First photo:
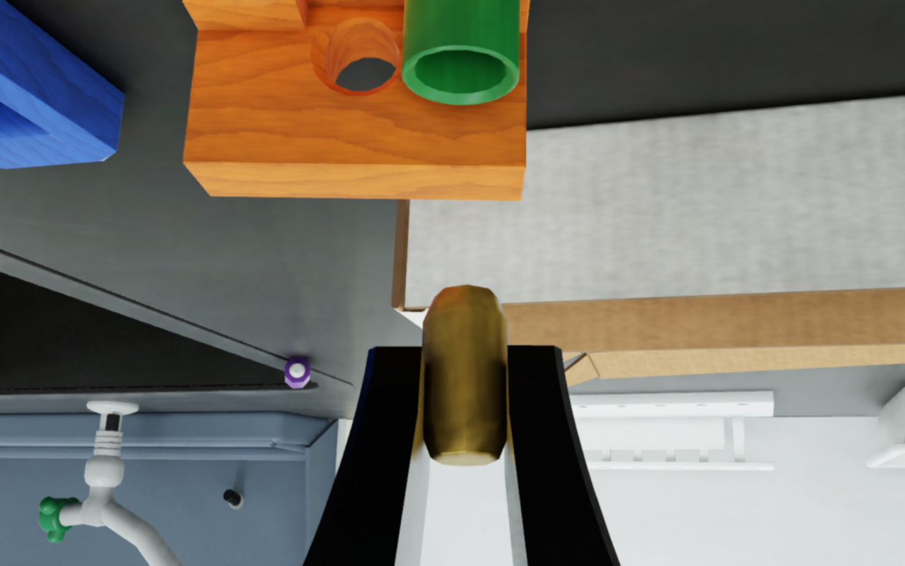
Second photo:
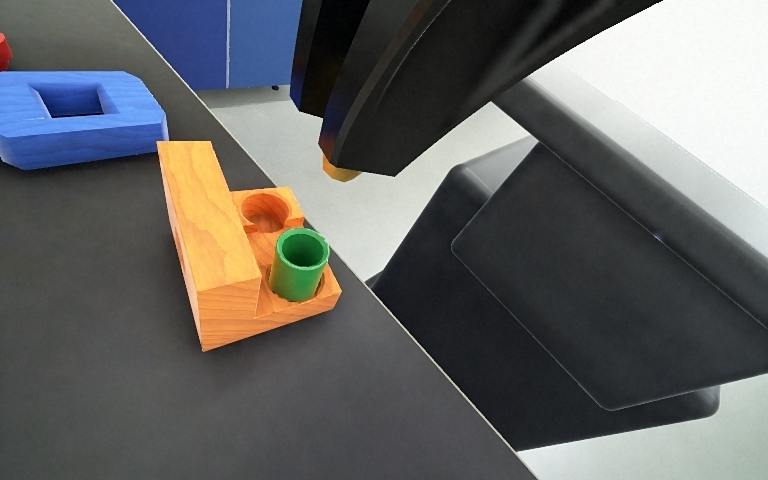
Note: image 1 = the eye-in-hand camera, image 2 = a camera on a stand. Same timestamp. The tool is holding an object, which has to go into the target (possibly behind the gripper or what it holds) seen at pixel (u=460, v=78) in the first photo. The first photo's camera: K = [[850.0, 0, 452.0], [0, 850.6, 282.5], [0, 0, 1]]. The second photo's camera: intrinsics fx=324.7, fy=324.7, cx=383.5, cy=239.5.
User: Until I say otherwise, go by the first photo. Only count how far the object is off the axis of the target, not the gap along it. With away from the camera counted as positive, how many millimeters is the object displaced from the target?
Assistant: -2.1 mm
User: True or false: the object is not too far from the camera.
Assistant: True
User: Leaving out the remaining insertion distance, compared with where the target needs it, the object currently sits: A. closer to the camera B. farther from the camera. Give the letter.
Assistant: A
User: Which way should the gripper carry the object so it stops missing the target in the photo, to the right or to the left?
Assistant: It should carry it to the left.
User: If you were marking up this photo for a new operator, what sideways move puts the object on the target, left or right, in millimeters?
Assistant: Left, 1.7 mm
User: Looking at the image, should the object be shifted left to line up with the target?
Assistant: Yes
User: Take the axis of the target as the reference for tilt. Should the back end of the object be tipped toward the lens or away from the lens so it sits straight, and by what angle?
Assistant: Away from the lens, 9°
